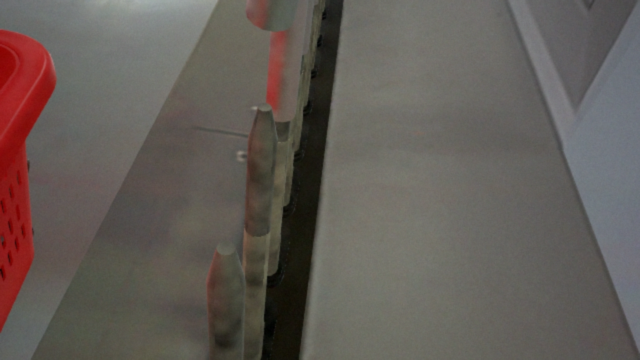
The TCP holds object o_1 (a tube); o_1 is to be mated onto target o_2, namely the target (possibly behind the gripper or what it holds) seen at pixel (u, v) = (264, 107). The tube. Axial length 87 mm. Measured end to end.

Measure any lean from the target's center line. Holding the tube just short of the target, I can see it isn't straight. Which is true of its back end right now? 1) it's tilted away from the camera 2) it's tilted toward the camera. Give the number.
2
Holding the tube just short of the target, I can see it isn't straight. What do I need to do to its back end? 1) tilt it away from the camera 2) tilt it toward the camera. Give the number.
1
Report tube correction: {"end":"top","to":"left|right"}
{"end":"top","to":"left"}
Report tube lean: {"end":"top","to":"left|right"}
{"end":"top","to":"right"}
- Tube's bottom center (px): [270, 15]
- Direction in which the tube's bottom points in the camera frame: [-0.23, 0.56, 0.80]
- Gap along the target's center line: 28.0 mm
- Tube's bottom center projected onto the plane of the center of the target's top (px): [264, 106]
